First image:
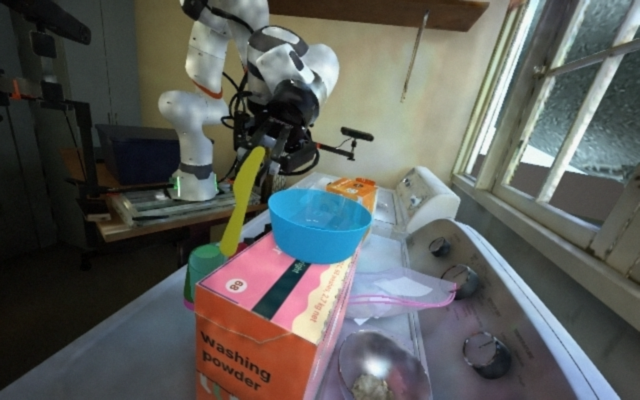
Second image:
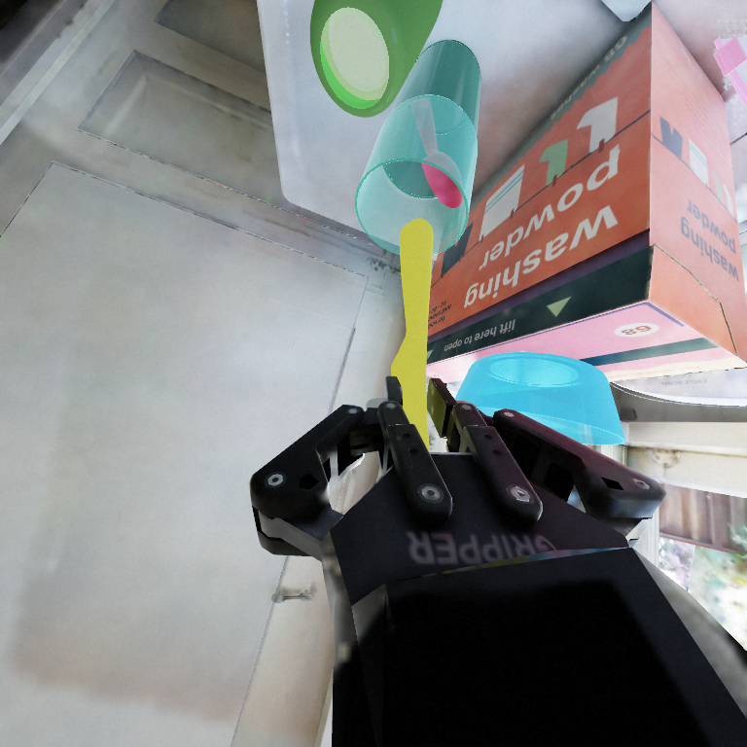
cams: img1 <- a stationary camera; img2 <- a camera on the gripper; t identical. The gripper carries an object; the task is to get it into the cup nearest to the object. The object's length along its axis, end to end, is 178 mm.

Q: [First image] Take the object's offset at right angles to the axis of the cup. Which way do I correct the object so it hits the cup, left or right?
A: left

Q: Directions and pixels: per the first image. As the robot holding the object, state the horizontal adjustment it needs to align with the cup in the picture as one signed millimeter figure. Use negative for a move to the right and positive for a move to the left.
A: +7.6 mm

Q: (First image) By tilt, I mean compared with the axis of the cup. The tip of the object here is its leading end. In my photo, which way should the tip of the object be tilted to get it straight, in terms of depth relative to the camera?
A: Toward the camera

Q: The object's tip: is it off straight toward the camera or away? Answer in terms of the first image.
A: Away, by 8°.

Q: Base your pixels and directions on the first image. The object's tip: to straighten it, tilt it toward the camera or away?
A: Toward, by 8°.

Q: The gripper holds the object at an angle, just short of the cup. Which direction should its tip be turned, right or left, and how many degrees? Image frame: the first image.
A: Right, 9 degrees

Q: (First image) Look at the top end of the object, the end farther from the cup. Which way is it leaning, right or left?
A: Right

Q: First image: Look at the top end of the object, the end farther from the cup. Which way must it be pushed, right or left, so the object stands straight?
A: Left
